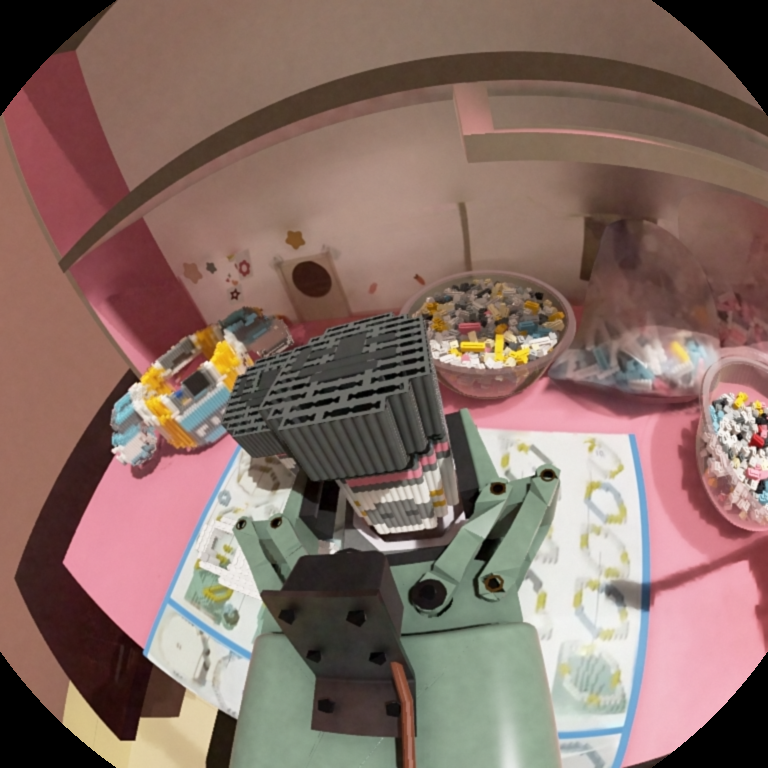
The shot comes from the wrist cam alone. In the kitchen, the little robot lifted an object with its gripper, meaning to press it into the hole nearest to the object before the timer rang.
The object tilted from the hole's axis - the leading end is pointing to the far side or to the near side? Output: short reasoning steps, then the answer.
Leading end at [408, 495]
50 mm back along its center line: [385, 437]
If it were straight, that would be at [390, 453]
The difference has a component of 17.5 px to the far side
At about 1.64 px/mm, that's 17.5 / 1.64 = 10.7 mm
Its top leans asin(10.7 / 50) = 12° that way, so its leading end points to the near side
Answer: Near side

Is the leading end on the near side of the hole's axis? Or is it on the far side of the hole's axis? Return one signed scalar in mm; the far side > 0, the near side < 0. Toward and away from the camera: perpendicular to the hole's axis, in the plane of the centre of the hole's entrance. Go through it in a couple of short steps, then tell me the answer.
Leading end at [408, 495], hole at [411, 497]
Gap along the axis ≈ 12.3 mm
Pushed straight in, it lands at [411, 503]
Its miss has a component of 5.4 px to the near side
Scale that way ≈ 1.38 px/mm
Offset = 5.4 / 1.38 = 3.9 mm
Answer: -3.9
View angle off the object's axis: 39 degrees
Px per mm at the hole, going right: 1.6
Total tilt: 12 degrees
